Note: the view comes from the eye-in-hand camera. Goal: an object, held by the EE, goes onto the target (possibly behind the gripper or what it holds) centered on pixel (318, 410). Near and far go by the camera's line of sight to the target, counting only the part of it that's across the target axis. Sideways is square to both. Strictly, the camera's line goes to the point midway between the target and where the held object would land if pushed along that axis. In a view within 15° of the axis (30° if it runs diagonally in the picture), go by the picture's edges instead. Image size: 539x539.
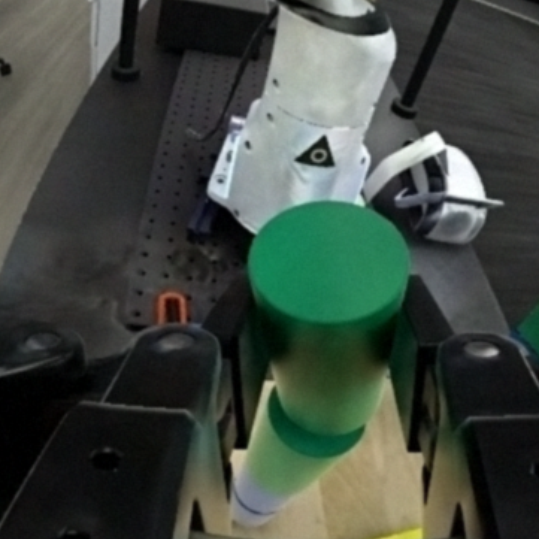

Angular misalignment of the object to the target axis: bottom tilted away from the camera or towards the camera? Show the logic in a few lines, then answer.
Bottom at (330, 388)
50 mm back along its center line: (329, 285)
If it were straight, that would be at (396, 285)
The difference has a component of 29.0 px towards the camera
At about 3.72 px/mm, that's 29.0 / 3.72 = 7.8 mm
Its upper end leans asin(7.8 / 50) = 9° that way, so its bottom points away from the camera
=> Away

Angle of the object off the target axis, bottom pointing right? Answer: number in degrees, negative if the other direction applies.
13

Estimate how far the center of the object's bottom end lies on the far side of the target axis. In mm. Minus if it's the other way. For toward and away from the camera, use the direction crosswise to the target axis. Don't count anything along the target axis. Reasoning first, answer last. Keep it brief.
Bottom at (330, 388), target at (318, 410)
Gap along the axis ≈ 6.4 mm
Pushed straight on, it lands at (324, 396)
Its miss has a component of 14.9 px away from the camera
Scale that way ≈ 2.97 px/mm
Offset = 14.9 / 2.97 = 5.0 mm
=> 5.0
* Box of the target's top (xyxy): [268, 367, 367, 457]
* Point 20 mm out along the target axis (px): (337, 382)
